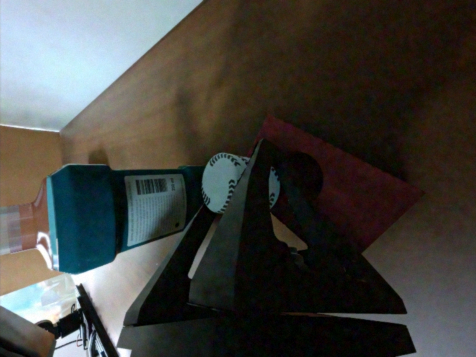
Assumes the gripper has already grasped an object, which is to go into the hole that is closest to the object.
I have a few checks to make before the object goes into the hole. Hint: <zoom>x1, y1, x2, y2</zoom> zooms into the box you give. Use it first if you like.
<zoom>180, 110, 340, 270</zoom>
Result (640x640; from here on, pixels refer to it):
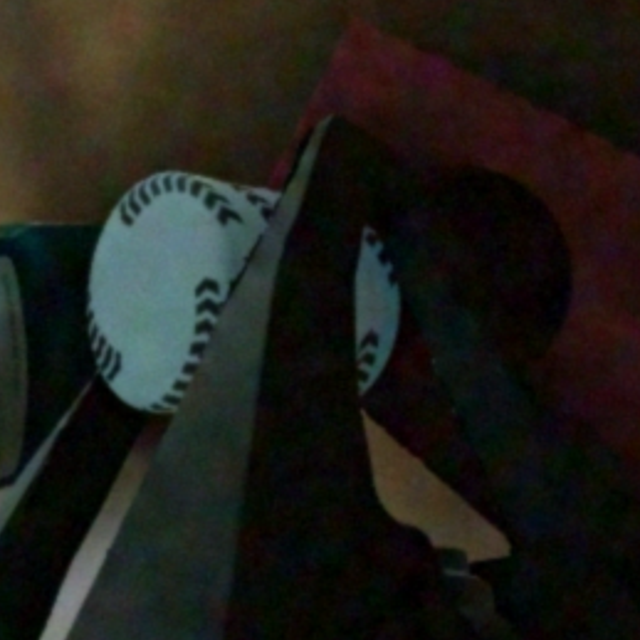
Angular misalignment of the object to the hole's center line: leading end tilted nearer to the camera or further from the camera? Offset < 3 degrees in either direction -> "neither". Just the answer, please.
nearer
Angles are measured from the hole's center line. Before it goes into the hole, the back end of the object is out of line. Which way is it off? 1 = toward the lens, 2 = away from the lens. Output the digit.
2
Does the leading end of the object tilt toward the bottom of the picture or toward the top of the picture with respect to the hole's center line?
down
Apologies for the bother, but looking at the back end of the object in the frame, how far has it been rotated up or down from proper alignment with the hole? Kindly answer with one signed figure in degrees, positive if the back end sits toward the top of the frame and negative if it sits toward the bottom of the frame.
+10.7°
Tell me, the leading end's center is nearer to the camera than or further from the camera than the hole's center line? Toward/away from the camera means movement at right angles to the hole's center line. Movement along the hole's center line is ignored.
further
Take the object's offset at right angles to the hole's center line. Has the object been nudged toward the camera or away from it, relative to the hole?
Away from it
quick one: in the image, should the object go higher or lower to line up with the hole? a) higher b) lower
a
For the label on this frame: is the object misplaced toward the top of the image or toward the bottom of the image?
Bottom
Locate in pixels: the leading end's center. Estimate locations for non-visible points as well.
(317, 308)
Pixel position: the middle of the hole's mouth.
(449, 277)
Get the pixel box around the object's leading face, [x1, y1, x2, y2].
[247, 209, 403, 411]
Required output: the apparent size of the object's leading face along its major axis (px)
202 px
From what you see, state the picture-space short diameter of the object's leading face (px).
155 px
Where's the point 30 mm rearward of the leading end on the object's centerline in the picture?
(168, 292)
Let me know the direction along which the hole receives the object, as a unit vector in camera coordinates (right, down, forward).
[0.62, -0.05, 0.78]
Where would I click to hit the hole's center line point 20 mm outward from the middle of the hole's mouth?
(392, 286)
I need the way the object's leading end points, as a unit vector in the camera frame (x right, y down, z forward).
[0.73, 0.11, 0.67]
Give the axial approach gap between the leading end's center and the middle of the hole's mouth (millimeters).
7.0 mm
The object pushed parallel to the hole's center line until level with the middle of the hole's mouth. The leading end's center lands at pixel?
(338, 305)
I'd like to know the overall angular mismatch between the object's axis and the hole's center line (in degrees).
13.2 degrees
